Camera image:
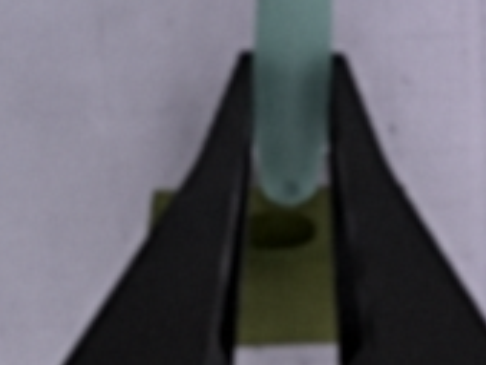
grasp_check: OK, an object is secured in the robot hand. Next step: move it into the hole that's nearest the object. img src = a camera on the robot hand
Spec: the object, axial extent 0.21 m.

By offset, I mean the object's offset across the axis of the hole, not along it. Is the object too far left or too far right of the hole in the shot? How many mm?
Right, 3 mm

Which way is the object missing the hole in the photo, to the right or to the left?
It's missing it to the right.

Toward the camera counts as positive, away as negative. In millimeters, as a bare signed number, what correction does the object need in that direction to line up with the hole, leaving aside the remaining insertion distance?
5
